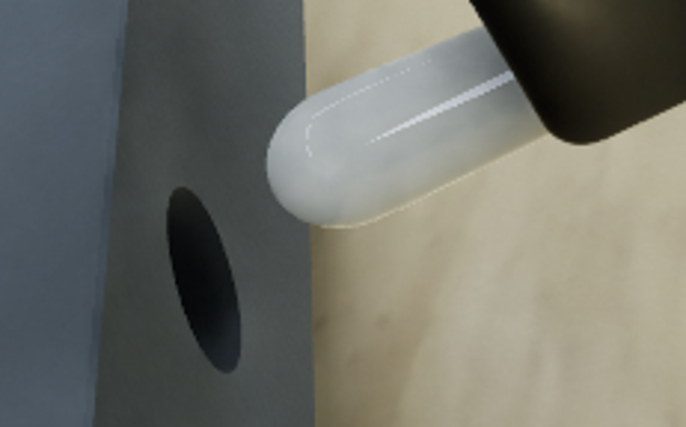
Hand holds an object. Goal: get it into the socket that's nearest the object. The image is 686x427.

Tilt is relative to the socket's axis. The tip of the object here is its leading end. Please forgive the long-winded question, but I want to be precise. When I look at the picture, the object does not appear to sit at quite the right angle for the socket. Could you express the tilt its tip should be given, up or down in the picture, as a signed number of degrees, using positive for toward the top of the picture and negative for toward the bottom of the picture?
+7.9°

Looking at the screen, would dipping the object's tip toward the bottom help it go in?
No

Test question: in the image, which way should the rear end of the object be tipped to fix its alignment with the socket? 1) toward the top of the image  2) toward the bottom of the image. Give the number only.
2

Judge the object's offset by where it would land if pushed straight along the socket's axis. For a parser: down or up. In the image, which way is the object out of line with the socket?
up

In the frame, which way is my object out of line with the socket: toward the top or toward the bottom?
top
